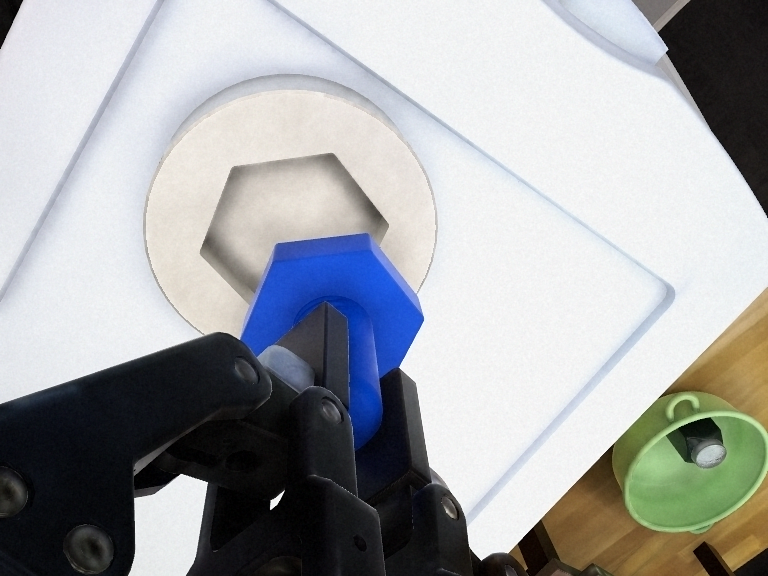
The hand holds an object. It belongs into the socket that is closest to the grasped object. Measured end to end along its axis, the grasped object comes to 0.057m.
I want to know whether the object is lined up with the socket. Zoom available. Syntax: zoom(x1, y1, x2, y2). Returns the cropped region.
zoom(70, 20, 480, 430)
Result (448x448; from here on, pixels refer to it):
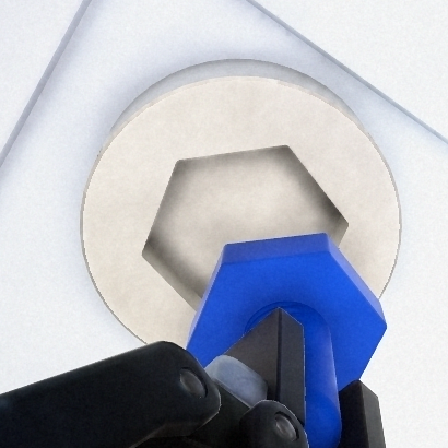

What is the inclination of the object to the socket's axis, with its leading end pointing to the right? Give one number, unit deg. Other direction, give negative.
4

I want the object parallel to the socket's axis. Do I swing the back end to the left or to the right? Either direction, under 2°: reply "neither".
Right

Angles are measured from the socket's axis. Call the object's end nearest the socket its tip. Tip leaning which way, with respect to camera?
Away from the camera.

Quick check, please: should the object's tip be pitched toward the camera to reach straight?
Yes

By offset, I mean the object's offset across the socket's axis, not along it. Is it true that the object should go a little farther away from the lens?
No

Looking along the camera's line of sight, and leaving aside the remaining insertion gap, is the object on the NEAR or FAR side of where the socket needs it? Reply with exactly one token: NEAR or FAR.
FAR

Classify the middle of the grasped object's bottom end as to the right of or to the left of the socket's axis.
Right
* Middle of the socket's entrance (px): [246, 239]
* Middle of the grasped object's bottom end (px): [286, 314]
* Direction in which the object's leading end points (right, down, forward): [-0.08, -0.43, 0.90]
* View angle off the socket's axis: 23°
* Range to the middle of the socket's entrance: 21.2 cm
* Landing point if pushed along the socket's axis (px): [281, 287]
